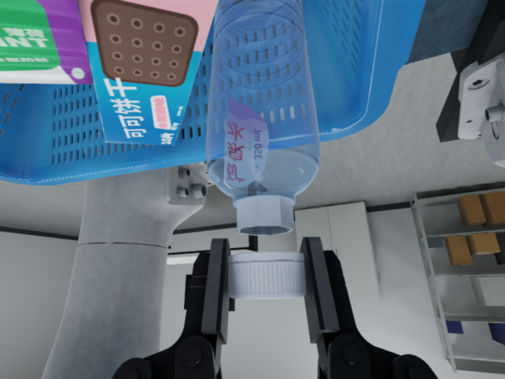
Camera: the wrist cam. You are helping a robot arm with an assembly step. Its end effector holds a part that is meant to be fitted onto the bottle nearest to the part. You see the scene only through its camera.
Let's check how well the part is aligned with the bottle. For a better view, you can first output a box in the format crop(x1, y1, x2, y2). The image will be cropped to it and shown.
crop(190, 190, 300, 300)
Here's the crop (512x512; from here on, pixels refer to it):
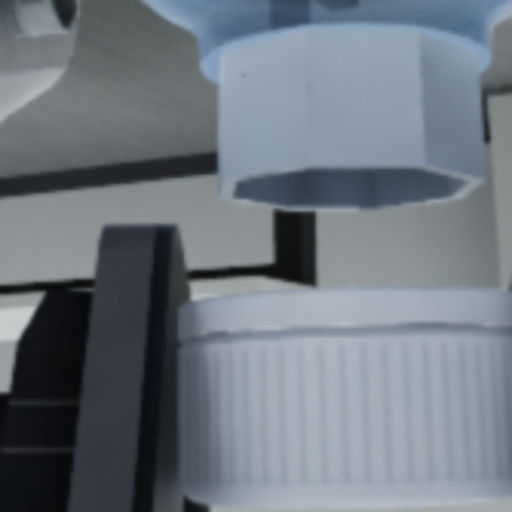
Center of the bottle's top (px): (349, 189)
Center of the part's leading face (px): (353, 303)
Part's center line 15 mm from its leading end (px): (359, 473)
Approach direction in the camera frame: [-0.02, -0.95, 0.32]
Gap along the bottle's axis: 11.4 mm
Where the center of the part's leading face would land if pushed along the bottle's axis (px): (349, 182)
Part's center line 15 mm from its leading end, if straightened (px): (358, 473)

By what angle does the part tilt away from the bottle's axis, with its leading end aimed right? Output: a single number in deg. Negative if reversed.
0

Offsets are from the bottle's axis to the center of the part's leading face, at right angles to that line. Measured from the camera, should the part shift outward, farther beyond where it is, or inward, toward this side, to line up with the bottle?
Outward
